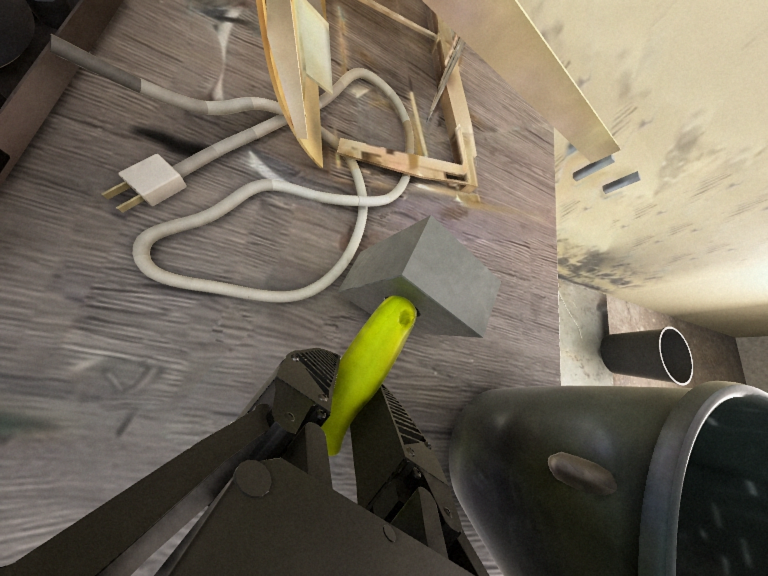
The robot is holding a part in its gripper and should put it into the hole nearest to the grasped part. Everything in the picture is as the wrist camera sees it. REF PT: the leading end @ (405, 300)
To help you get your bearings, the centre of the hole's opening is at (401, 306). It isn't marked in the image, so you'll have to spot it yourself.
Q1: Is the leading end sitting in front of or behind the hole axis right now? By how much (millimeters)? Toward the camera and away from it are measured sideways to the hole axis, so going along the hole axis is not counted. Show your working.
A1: Leading end at (405, 300), hole at (401, 306)
Gap along the axis ≈ 0.7 mm
Pushed straight in, it lands at (406, 299)
Its miss has a component of 8.3 px toward the viewer
Scale that way ≈ 0.53 px/mm
Offset = 8.3 / 0.53 = 15.7 mm
Final answer: 15.7 mm in front
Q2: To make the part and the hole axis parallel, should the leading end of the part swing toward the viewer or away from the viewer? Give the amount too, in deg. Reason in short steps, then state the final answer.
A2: If it were straight, the part would be seen about 70° from end-on
It's seen about 72° from end-on
Its tail end leans 72 - 70 = 2° away from the viewer, so its leading end points toward the viewer
Final answer: 2° away
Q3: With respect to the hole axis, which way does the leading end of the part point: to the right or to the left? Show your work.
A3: Leading end at (405, 300)
50 mm back along its center line: (359, 373)
If it were straight, that would be at (369, 379)
The difference has a component of 11.4 px to the left
At about 1.84 px/mm, that's 11.4 / 1.84 = 6.2 mm
Its tail end leans asin(6.2 / 50) = 7° that way, so its leading end points to the right
Final answer: right
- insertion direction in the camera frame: [0.42, -0.83, 0.35]
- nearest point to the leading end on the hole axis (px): (401, 307)
